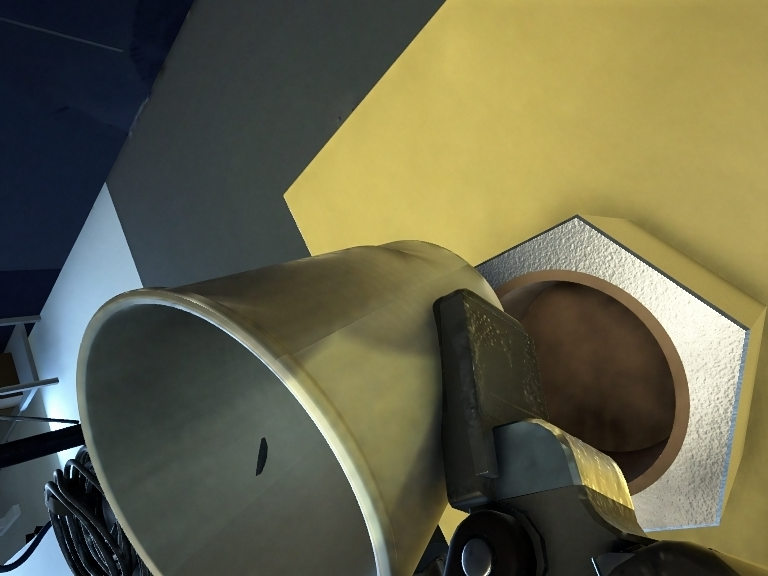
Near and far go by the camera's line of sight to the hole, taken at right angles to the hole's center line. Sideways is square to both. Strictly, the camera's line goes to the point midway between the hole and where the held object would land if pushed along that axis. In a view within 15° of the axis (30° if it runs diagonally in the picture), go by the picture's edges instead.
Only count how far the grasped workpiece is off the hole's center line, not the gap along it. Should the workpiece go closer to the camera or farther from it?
Closer
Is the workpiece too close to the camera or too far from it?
Too far
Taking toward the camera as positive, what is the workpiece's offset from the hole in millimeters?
-12 mm
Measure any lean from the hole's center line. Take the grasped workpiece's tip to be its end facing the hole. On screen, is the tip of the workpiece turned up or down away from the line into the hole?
up
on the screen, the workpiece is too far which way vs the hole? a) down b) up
b
